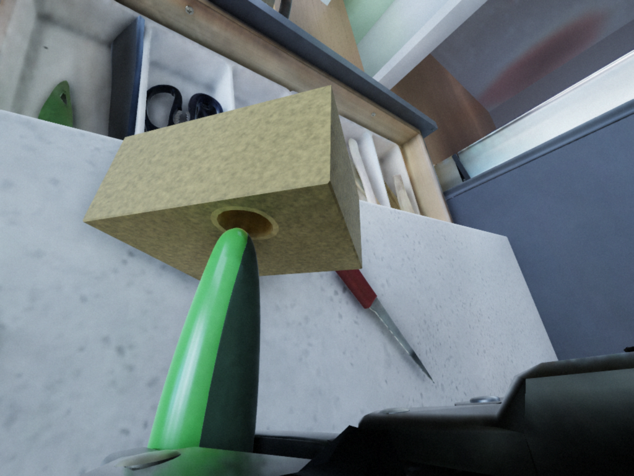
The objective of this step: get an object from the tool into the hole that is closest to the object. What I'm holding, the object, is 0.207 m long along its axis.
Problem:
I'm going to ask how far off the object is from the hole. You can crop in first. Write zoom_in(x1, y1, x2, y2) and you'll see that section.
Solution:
zoom_in(70, 176, 370, 476)
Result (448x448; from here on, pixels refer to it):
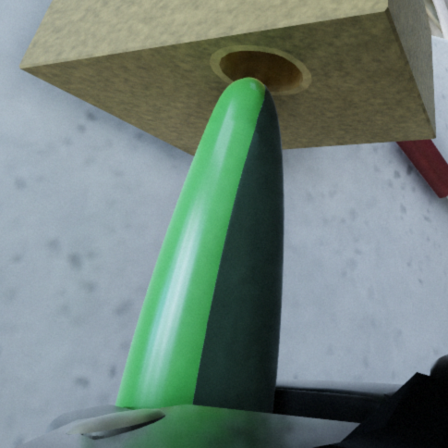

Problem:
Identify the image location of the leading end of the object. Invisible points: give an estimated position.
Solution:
(250, 79)

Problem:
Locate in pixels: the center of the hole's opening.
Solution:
(262, 72)

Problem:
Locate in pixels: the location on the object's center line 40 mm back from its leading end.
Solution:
(214, 315)

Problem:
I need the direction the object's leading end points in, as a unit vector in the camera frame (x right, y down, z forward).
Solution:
[0.01, -0.90, 0.44]

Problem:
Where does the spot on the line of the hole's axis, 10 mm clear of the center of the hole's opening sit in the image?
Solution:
(253, 119)

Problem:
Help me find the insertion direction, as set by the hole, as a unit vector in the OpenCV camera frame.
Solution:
[0.03, -0.88, 0.47]

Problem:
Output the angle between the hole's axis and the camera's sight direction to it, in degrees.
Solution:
61°

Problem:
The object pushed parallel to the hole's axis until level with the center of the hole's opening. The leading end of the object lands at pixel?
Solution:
(252, 71)

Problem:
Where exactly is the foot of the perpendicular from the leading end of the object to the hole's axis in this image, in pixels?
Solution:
(260, 80)

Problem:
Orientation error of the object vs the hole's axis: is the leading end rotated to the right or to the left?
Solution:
left

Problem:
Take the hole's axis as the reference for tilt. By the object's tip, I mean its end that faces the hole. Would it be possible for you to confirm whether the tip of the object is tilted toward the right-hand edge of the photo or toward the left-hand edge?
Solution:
It is tilted toward the left-hand edge.

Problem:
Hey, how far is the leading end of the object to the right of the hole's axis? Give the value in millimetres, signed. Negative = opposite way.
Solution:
-1.9

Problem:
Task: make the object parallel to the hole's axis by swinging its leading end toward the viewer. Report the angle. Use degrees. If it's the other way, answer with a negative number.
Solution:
-1

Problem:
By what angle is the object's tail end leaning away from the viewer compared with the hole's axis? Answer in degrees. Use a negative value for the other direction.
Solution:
1
